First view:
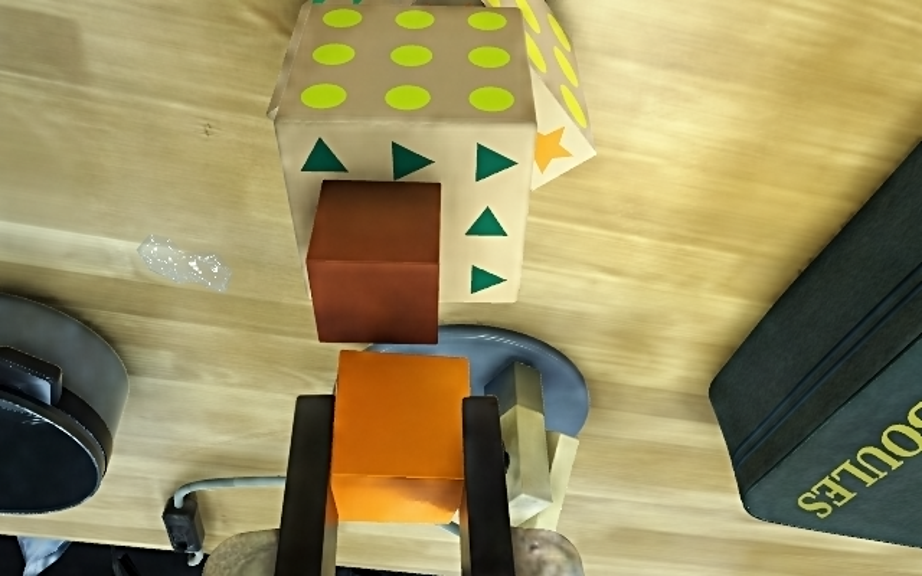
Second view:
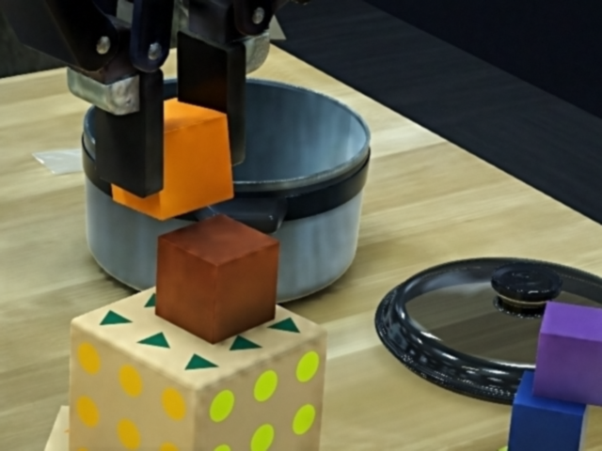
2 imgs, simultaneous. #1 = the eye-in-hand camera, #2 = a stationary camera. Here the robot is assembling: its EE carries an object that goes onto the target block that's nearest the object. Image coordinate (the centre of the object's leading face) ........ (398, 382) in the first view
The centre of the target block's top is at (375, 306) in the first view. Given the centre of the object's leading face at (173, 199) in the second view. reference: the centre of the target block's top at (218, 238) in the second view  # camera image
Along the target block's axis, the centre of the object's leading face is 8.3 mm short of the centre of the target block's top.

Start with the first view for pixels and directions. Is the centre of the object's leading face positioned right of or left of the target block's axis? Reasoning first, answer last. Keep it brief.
Leading end at (398, 382), target block at (375, 306)
Gap along the axis ≈ 8.3 mm
Pushed straight on, it lands at (400, 351)
Its miss has a component of 28.8 px right
Scale that way ≈ 4.78 px/mm
Offset = 28.8 / 4.78 = 6.0 mm
Answer: right

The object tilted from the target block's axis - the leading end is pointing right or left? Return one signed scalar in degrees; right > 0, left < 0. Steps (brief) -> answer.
Leading end at (398, 382)
20 mm back along its center line: (396, 474)
If it were straight, that would be at (391, 468)
The difference has a component of 5.2 px right
At about 5.22 px/mm, that's 5.2 / 5.22 = 1.0 mm
Its rear end leans asin(1.0 / 20) = 3° that way, so its leading end points left
Answer: -3

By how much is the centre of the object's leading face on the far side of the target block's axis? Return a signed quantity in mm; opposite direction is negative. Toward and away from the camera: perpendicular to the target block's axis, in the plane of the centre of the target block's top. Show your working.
The first view: leading end at (398, 382), target block at (375, 306)
The second view: leading end at (173, 199), target block at (218, 238)
Let g be the gap along the axis, d the offset away from the first view's camera, and s the offset to the right in the first view
s ≈ 6.0 mm
In the first view it looks 15.5 mm out along the axis: 0.74 g + 0.67 d - 0.02 s = 15.5
In the second view it looks -13.6 mm across the axis (right is positive): -0.64 d - 0.77 s = -13.6
Solving: g = 8.4 mm, d = 14.0 mm
Answer: +14.0

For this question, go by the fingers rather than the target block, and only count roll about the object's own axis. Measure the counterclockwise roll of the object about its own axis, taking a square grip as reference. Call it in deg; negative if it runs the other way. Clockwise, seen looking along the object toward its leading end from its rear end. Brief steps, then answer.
Across its leading end, its midline runs from (336, 379) to (457, 386)
Square in the fingers, that would run from (336, 382) to (458, 382)
So it's rolled about 7° clockwise
Answer: -7

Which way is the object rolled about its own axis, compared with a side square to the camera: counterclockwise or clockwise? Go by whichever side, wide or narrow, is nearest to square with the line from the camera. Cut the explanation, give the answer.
clockwise

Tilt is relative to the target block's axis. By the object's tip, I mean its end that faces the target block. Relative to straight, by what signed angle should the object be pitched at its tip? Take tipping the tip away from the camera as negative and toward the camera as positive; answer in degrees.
-8°

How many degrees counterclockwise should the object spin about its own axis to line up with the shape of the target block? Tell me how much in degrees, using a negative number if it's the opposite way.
+8

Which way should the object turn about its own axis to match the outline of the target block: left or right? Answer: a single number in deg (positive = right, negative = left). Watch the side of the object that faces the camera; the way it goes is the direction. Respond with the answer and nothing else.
-8
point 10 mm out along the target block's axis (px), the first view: (371, 344)
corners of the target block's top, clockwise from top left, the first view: (304, 260), (439, 264), (438, 346), (318, 343)
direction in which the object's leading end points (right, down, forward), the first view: [-0.03, -0.82, 0.58]
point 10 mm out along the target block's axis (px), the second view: (220, 206)
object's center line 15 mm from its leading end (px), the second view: (168, 150)
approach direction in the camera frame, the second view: [-0.06, 0.91, 0.41]
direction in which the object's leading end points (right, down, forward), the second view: [0.07, 0.94, 0.34]
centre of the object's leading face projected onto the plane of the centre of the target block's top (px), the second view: (172, 225)

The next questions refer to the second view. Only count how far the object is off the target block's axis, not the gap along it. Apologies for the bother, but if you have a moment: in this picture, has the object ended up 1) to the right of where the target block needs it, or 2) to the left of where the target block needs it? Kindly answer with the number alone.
2

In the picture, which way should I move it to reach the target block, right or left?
right

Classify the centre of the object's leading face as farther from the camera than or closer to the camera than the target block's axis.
farther
